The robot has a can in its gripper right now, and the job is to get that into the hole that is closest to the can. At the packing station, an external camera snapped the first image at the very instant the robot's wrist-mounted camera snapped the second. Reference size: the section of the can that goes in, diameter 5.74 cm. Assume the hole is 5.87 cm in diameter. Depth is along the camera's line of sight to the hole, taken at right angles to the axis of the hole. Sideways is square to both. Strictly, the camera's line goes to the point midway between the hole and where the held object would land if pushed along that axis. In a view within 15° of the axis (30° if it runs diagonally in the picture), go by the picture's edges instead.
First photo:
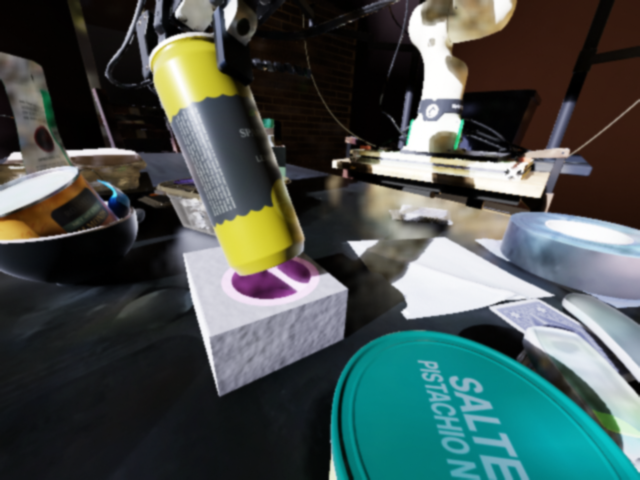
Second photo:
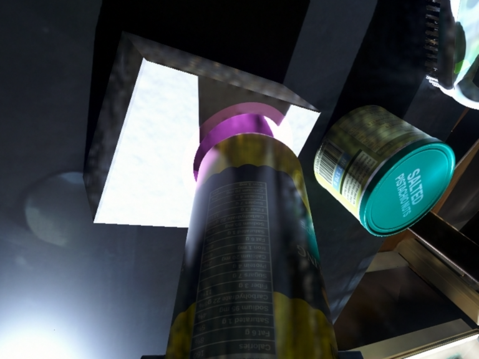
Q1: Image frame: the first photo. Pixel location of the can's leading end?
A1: x=271, y=262
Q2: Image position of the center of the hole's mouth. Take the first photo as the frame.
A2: x=271, y=275
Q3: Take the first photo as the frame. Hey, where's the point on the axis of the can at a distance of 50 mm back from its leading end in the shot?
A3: x=246, y=197
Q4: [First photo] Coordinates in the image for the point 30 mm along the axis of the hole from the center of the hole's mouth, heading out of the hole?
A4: x=270, y=239
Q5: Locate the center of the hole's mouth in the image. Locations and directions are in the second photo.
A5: x=240, y=159
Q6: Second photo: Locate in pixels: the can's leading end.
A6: x=250, y=169
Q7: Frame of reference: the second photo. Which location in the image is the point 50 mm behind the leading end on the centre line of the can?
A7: x=250, y=230
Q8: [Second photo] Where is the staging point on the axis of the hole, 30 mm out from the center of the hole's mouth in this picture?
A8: x=263, y=187
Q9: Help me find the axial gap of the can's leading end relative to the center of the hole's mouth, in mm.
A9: 12.1 mm
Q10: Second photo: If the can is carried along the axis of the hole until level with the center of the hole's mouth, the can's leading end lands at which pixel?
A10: x=241, y=159
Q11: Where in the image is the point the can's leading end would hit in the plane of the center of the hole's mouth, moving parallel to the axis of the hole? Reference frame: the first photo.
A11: x=272, y=276
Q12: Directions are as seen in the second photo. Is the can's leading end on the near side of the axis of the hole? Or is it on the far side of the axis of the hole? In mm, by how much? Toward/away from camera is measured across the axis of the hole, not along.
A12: far side, 0.5 mm
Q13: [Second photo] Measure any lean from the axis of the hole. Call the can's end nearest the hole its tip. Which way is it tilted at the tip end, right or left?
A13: right
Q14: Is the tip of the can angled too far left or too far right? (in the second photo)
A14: Too far right
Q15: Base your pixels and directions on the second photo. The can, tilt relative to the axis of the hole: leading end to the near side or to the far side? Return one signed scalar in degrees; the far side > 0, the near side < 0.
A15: 15
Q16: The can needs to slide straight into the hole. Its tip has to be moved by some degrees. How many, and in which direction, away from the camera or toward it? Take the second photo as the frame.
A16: 15 degrees, toward the camera.
